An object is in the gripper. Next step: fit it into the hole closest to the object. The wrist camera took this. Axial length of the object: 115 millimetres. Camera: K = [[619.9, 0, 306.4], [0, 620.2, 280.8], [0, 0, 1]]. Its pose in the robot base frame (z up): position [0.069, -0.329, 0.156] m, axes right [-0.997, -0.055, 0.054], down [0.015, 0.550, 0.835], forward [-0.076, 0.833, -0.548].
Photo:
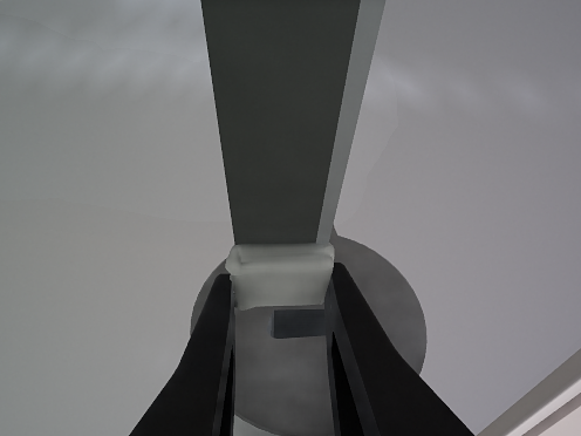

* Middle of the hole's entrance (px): (309, 323)
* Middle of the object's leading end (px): (280, 297)
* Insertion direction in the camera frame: [-0.06, 0.55, 0.83]
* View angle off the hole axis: 30°
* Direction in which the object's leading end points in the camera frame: [-0.06, 0.32, 0.94]
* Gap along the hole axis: 34 mm
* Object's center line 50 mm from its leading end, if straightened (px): (286, 145)
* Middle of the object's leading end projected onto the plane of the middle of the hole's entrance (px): (278, 360)

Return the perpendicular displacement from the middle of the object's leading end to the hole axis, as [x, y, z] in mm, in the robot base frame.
[-9.7, 0.0, -11.9]

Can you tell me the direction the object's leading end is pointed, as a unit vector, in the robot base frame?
[-0.01, 0.97, -0.25]

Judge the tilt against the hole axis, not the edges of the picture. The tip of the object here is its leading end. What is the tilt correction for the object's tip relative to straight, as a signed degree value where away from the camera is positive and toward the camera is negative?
-14°

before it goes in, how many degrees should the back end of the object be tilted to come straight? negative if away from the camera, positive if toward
-14°

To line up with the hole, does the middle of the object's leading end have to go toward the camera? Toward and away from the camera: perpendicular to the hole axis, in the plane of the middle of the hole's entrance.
No

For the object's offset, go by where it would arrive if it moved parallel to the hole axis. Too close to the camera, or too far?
Too close.

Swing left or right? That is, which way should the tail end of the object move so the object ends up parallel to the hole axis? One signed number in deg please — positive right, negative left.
-1

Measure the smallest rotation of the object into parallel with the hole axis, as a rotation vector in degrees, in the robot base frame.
[14, 0, -1]

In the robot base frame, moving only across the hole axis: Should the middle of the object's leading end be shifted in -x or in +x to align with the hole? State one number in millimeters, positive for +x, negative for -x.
-10
